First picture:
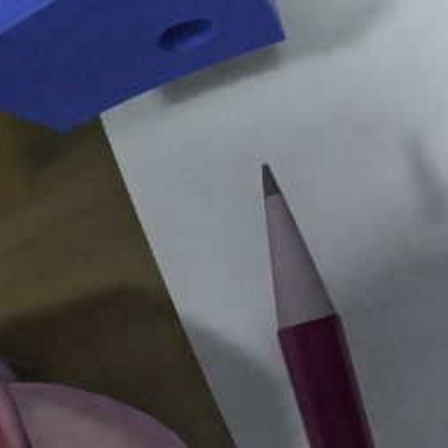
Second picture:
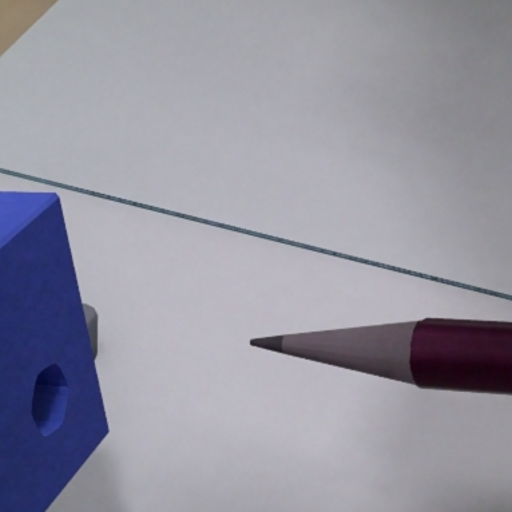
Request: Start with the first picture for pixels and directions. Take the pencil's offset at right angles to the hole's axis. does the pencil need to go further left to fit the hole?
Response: yes
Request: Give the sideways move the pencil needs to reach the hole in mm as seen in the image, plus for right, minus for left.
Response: -5.2 mm
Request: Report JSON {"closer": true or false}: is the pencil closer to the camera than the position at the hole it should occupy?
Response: {"closer": true}
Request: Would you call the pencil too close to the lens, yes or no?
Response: Yes
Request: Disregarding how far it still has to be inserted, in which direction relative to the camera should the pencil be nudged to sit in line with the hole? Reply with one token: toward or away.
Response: away
